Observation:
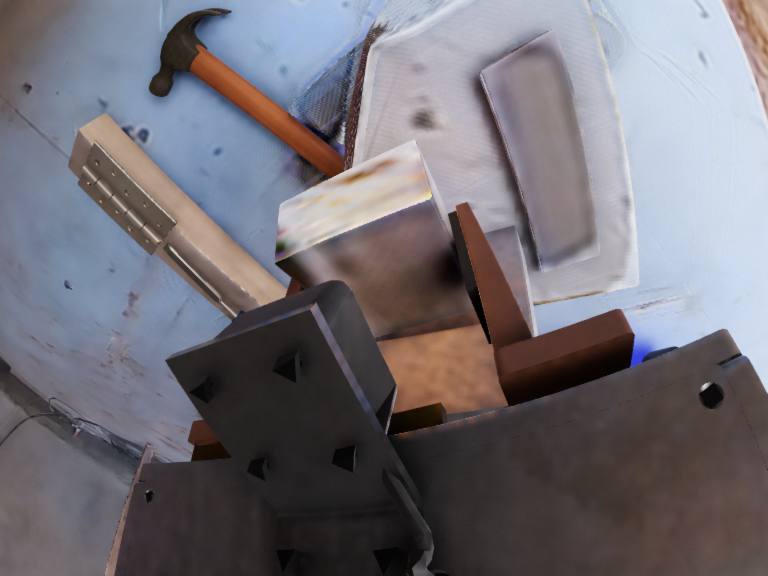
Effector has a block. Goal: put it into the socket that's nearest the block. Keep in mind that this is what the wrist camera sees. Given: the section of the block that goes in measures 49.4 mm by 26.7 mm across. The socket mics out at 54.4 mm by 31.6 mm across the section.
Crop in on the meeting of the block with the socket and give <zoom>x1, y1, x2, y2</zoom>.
<zoom>270, 90, 600, 420</zoom>
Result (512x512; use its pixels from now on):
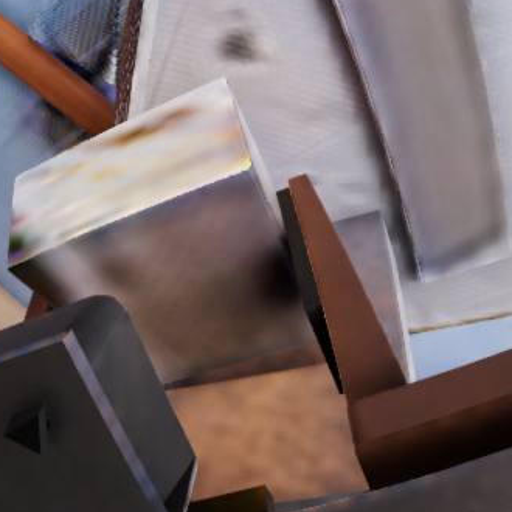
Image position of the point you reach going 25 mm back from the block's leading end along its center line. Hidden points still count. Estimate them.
(196, 280)
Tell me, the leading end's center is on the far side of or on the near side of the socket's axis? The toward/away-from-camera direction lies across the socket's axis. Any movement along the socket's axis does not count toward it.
far side
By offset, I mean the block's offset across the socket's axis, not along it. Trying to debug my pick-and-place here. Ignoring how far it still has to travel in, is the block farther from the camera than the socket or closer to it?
Farther
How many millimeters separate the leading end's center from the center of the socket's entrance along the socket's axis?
5 mm
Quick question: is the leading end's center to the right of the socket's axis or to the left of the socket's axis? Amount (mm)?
3 mm left
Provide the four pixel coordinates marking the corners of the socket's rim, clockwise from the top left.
(169, 317), (340, 276), (345, 359), (150, 397)
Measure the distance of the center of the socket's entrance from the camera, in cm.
16.4 cm
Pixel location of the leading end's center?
(230, 327)
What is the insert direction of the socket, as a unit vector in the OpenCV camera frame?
[0.44, 0.70, 0.57]
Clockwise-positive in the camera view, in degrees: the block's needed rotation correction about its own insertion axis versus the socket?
9°
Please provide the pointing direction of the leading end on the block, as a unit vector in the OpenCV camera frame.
[0.40, 0.47, 0.79]
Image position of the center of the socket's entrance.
(247, 336)
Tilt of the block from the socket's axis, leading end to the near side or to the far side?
far side
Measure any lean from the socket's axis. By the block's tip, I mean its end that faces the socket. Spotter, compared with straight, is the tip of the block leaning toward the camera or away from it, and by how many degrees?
Away from the camera, 18°
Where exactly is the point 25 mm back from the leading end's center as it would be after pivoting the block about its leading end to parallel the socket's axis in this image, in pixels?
(191, 258)
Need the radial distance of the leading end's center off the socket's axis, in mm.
3
